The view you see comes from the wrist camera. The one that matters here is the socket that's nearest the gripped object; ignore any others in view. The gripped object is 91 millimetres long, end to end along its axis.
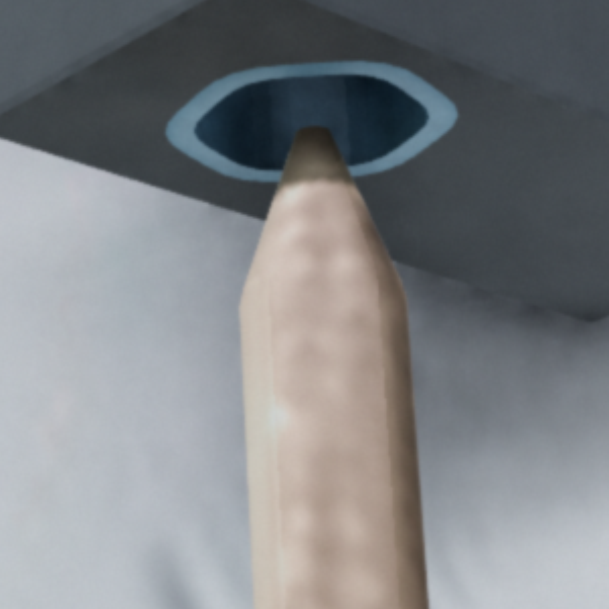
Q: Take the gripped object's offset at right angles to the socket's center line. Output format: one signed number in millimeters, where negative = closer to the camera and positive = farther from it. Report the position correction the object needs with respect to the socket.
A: 2.8
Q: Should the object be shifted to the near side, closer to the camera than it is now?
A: No
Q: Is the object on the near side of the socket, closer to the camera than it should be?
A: Yes
